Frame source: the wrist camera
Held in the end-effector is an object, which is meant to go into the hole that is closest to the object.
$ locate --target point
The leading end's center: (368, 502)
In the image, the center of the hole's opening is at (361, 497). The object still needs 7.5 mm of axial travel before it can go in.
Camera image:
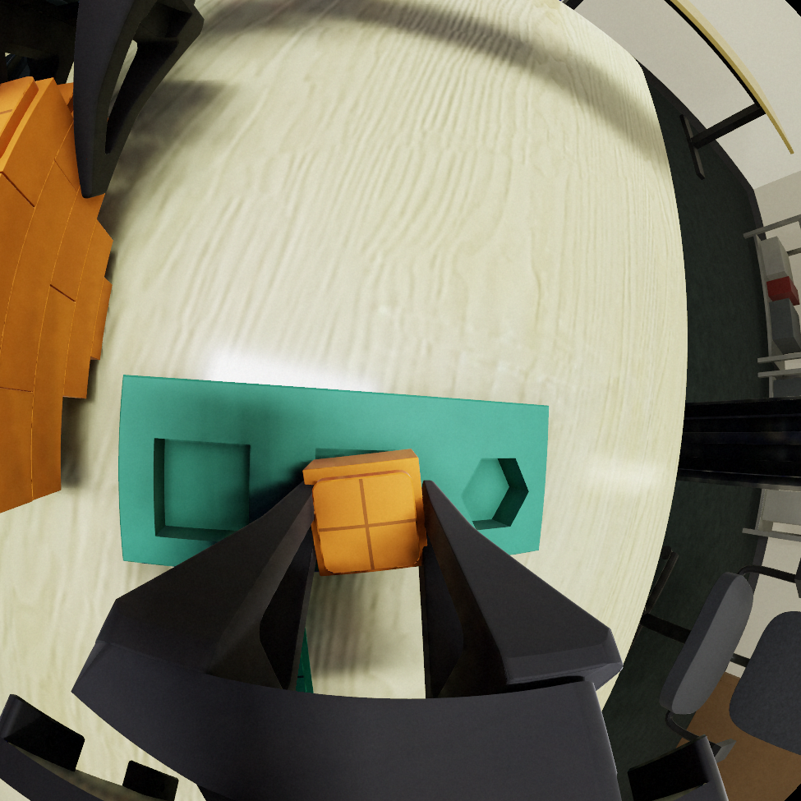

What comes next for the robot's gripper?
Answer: Swing the object's back end 16° right and 3° up in the image, pivoting on its leading end. Roll it 10° clockwise, as seen from its back end. Then push it straight in.
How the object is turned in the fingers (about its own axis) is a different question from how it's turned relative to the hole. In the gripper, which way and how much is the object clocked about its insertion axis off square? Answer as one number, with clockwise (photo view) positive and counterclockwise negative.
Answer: -10°
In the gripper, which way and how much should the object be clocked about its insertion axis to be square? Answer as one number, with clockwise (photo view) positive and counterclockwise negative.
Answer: 10°
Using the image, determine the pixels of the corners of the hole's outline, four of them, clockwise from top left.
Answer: (315, 448), (409, 451), (404, 541), (312, 544)
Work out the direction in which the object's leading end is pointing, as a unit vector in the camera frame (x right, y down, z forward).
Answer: [-0.03, 0.00, 1.00]
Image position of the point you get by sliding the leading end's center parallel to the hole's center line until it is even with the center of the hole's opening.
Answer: (362, 498)
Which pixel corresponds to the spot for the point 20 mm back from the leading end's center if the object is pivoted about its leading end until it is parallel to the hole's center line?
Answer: (386, 517)
